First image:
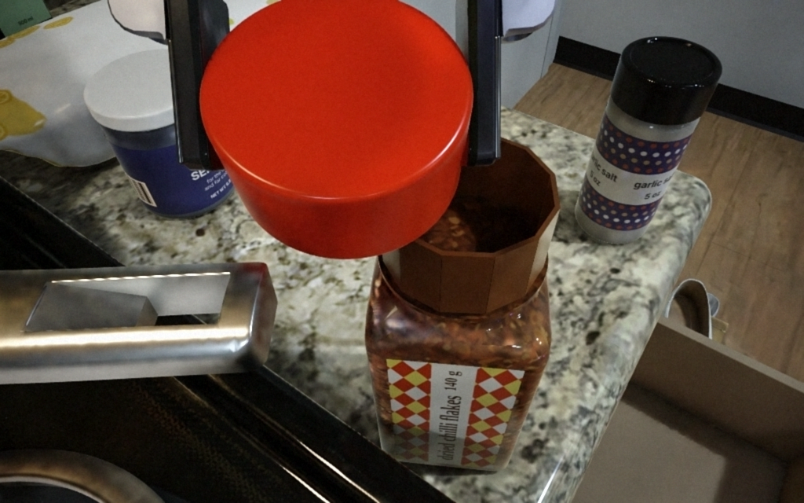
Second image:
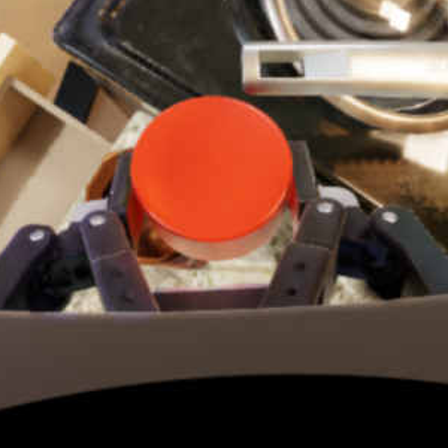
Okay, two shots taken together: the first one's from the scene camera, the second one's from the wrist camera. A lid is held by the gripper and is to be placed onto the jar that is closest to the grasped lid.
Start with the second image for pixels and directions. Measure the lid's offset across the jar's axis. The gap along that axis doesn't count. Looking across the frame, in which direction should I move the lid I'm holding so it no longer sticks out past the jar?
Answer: To the left.
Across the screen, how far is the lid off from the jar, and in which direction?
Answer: 30.6 mm to the right
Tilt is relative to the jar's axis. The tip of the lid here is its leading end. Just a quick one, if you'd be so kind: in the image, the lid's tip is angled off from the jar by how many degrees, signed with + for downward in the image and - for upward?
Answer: +16°
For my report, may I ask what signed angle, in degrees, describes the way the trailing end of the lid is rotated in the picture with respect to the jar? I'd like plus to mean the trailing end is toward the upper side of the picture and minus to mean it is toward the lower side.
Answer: +16°
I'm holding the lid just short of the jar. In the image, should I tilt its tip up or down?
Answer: Up
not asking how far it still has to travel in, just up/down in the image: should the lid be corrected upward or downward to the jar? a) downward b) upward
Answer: a
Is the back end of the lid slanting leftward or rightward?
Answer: It slants leftward.
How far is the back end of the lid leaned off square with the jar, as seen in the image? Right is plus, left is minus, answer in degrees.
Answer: -2°
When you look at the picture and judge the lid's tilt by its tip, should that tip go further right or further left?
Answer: The tip should go further left.
